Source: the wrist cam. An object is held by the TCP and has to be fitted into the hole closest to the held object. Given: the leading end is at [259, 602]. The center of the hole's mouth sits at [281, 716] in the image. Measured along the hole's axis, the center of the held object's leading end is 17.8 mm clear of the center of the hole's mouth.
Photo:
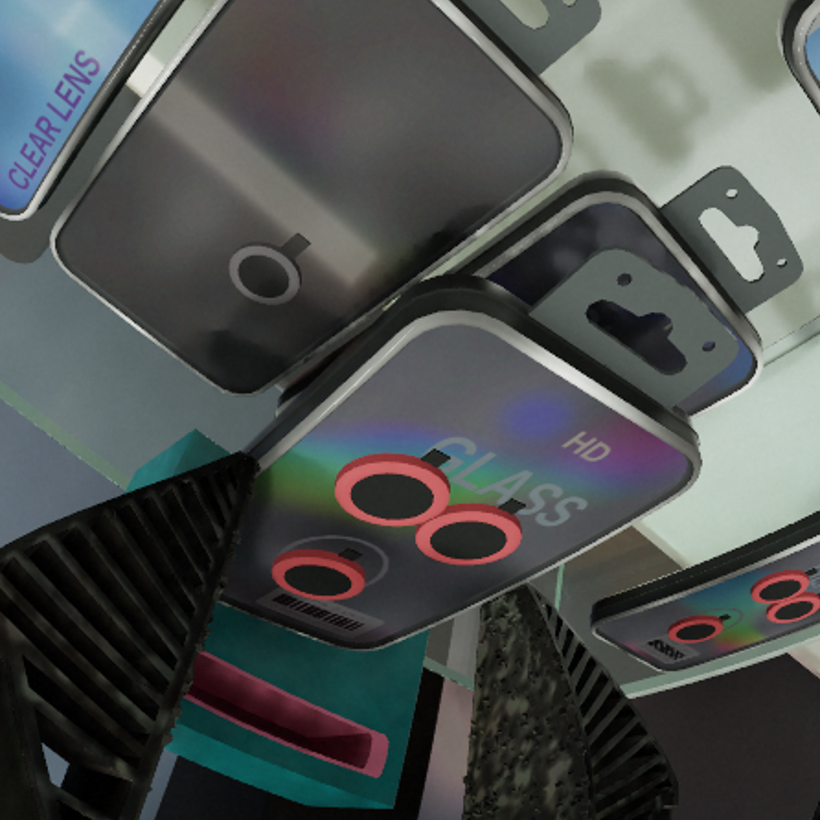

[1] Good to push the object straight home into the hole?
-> Not yet. Swing the object's back end 7° toward the bottom of the picture and 3° to the far side, pivoting on its leading end. Turn it 5° clockwise, as seen from its back end. Shift the object 26.9 mm toward the bottom of the picture and 11.6 mm to the far side. Then push it straight in.
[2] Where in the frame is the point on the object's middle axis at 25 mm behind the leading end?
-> [323, 565]
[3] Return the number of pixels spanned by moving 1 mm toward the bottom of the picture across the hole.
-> 4.0
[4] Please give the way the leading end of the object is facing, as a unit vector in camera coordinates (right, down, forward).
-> [-0.56, 0.64, 0.53]
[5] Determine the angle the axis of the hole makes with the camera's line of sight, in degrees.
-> 35
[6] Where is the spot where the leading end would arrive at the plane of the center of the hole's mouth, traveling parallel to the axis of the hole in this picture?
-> [216, 615]
